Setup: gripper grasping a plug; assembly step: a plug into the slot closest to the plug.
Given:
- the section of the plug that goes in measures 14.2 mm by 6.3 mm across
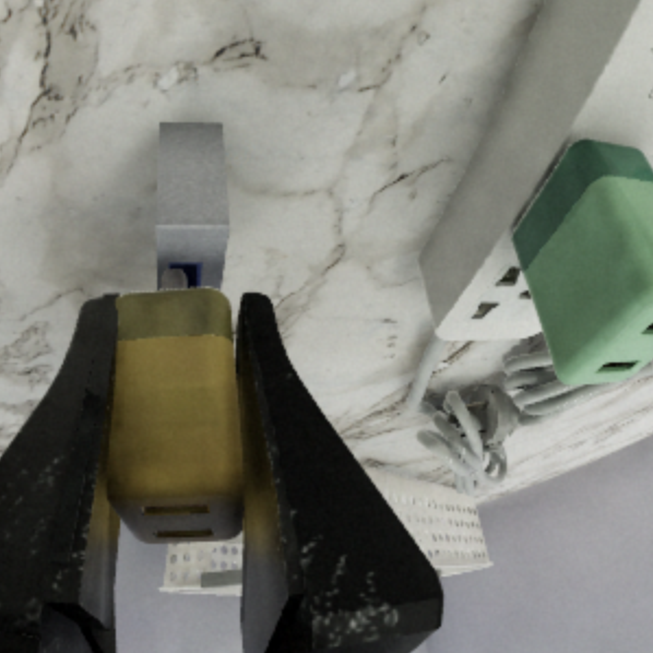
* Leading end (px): (176, 286)
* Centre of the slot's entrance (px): (184, 282)
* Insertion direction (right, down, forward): [-0.02, -0.84, 0.54]
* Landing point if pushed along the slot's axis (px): (176, 282)

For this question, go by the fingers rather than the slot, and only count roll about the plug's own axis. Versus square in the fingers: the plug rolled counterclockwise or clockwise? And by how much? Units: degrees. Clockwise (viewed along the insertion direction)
Counterclockwise, 6 deg

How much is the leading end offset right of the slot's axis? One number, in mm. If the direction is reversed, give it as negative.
-2

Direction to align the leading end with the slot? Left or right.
Right

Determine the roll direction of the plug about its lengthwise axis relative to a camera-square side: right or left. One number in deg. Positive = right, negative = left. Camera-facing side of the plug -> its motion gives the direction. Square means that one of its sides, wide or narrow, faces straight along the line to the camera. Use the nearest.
-6

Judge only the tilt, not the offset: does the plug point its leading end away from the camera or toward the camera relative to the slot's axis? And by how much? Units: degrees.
Away, 5 deg

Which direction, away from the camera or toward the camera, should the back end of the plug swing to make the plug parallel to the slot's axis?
Away

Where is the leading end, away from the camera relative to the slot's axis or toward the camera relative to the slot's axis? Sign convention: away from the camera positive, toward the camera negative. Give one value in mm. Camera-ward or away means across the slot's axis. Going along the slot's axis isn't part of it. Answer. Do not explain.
0

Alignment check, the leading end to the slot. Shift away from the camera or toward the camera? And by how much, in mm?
0 mm

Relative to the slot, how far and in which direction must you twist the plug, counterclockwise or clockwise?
Twist it 7° clockwise.
